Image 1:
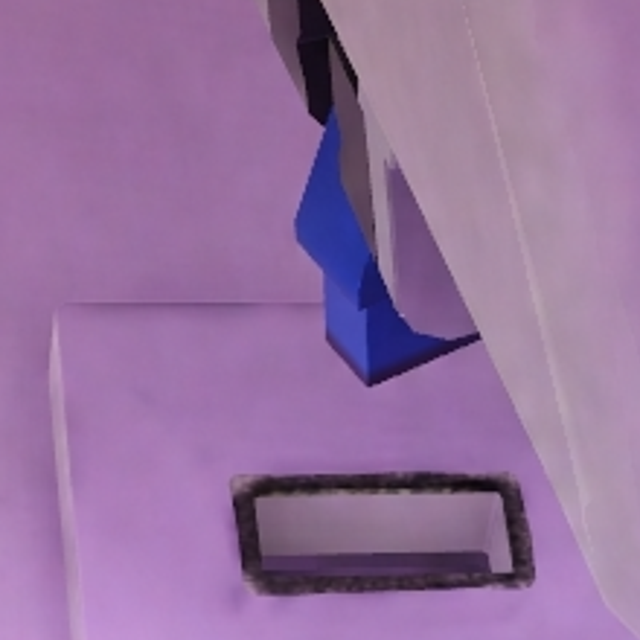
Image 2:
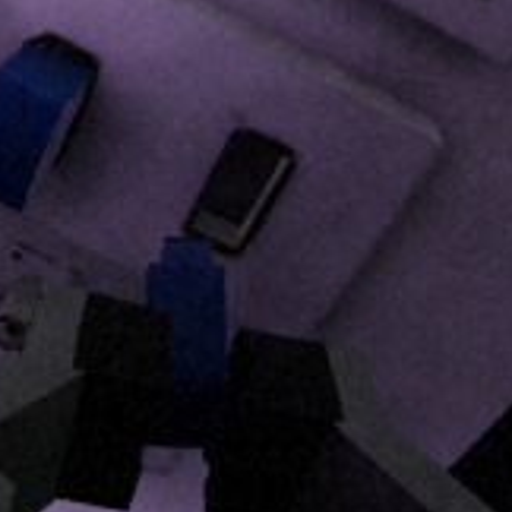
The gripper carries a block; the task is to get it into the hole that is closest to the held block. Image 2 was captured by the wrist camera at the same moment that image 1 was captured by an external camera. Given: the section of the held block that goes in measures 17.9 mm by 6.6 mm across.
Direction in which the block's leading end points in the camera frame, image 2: [0.02, -0.38, 0.92]
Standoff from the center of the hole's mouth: 30.2 mm
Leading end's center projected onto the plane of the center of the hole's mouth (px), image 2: (218, 191)
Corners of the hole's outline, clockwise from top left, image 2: (242, 134), (291, 159), (235, 252), (189, 229)
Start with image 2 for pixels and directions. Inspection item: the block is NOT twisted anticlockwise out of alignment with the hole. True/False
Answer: False
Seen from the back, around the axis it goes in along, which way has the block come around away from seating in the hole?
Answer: Counterclockwise
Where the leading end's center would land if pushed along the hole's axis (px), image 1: (401, 564)
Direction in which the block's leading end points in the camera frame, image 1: [0.01, 0.69, 0.72]
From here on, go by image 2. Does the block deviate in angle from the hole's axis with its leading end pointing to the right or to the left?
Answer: Left
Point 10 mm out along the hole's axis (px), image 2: (231, 225)
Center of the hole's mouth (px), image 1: (384, 531)
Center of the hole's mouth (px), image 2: (238, 195)
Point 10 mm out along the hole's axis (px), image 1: (398, 454)
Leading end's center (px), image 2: (186, 294)
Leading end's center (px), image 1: (448, 321)
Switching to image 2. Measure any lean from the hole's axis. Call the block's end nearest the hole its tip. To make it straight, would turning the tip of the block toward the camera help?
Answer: Yes
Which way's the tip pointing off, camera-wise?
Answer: Away from the camera.
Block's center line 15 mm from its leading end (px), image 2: (185, 357)
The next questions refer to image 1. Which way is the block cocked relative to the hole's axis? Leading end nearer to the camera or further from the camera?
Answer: Nearer
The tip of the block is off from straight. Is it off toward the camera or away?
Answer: toward
